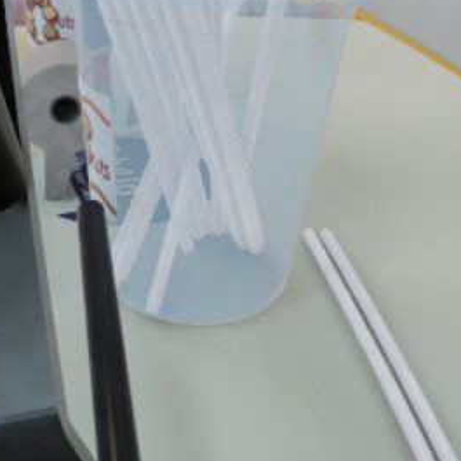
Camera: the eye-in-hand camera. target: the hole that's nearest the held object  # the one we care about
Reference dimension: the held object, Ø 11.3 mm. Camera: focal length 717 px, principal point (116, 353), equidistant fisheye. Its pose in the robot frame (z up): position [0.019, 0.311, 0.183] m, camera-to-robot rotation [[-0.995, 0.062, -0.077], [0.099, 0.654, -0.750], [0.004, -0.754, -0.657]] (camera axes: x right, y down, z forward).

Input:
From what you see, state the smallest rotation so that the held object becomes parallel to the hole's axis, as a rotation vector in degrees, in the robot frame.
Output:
[0, 0, 1]
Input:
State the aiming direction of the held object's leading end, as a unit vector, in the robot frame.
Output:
[-0.01, -1.00, 0.00]
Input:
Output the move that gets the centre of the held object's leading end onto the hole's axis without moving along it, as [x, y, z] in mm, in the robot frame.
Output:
[5.9, 0.0, -0.2]
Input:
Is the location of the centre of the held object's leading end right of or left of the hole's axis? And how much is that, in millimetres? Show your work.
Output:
Leading end at (90, 212), hole at (65, 110)
Gap along the axis ≈ 112.8 mm
Pushed straight in, it lands at (76, 109)
Its miss has a component of 11.0 px right
Scale that way ≈ 1.88 px/mm
Offset = 11.0 / 1.88 = 5.9 mm
=> 5.9 mm right
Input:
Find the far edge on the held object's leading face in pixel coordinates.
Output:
(92, 224)
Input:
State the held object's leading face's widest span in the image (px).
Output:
29
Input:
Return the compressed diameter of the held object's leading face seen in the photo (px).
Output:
24
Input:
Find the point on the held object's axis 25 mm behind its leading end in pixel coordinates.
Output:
(94, 245)
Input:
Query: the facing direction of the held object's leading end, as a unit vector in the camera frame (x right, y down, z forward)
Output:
[-0.08, -0.65, 0.75]
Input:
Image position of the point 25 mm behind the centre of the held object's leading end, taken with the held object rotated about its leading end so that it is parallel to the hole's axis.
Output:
(95, 245)
